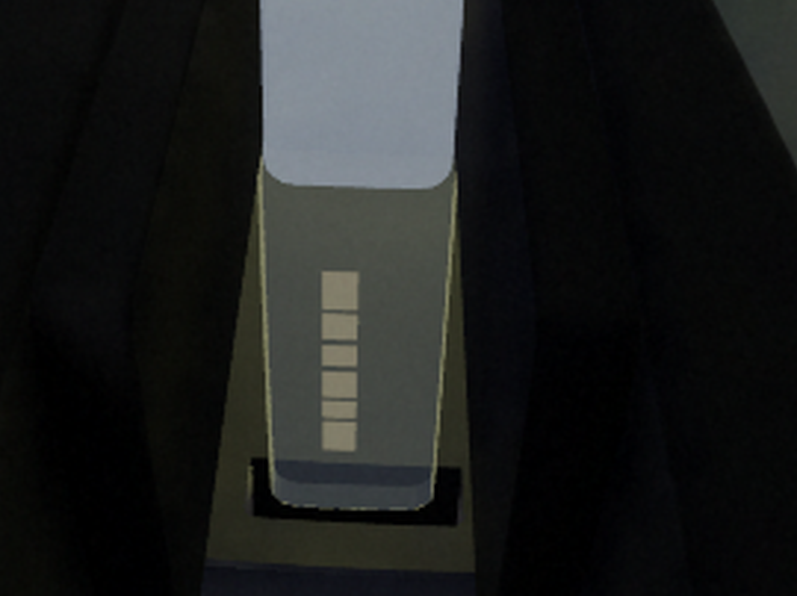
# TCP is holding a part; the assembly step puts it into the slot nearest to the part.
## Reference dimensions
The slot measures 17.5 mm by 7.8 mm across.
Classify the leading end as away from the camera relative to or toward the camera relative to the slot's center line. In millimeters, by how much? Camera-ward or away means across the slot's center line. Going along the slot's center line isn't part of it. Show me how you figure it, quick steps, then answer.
Leading end at (352, 498), slot at (355, 492)
Gap along the axis ≈ 0.7 mm
Pushed straight in, it lands at (352, 504)
Its miss has a component of 12.1 px toward the camera
Scale that way ≈ 7.7 px/mm
Offset = 12.1 / 7.7 = 1.6 mm
So: toward, 1.6 mm

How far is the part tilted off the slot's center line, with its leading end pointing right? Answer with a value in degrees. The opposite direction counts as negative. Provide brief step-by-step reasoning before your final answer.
Leading end at (352, 498)
30 mm back along its center line: (357, 202)
If it were straight, that would be at (365, 159)
The difference has a component of 6.3 px left
At about 14.96 px/mm, that's 6.3 / 14.96 = 0.4 mm
Its tail end leans asin(0.4 / 30) = 1° that way, so its leading end points right
So: +1

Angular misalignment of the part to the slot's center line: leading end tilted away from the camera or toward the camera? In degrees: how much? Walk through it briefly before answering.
Leading end at (352, 498)
30 mm back along its center line: (357, 202)
If it were straight, that would be at (365, 159)
The difference has a component of 36.1 px toward the camera
At about 6.34 px/mm, that's 36.1 / 6.34 = 5.7 mm
Its tail end leans asin(5.7 / 30) = 11° that way, so its leading end points away from the camera
So: away, 11°
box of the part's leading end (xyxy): [272, 481, 431, 513]
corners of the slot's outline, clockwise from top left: (251, 457), (461, 467), (465, 527), (241, 516)
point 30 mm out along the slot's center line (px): (368, 159)
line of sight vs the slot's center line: 51°
